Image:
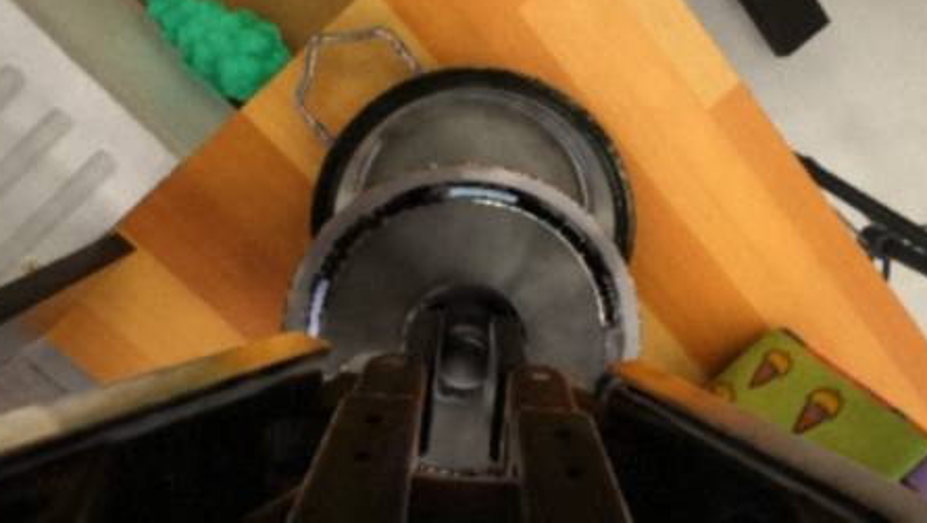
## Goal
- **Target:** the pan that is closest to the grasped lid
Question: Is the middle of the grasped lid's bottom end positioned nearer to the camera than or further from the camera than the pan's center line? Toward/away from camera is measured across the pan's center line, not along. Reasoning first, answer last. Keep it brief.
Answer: Leading end at (465, 338), pan at (476, 234)
Gap along the axis ≈ 19.5 mm
Pushed straight on, it lands at (465, 311)
Its miss has a component of 76.5 px further from the camera
Scale that way ≈ 3.0 px/mm
Offset = 76.5 / 3.0 = 25.5 mm
Answer: further

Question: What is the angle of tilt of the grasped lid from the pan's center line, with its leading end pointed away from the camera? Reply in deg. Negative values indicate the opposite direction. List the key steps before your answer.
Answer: Leading end at (465, 338)
10 mm back along its center line: (464, 350)
If it were straight, that would be at (465, 354)
The difference has a component of 3.9 px nearer to the camera
At about 3.36 px/mm, that's 3.9 / 3.36 = 1.2 mm
Its tail end leans asin(1.2 / 10) = 7° that way, so its leading end points further from the camera
Answer: 7
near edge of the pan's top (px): (471, 64)
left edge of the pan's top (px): (309, 239)
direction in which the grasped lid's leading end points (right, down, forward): [-0.06, -0.14, 0.99]
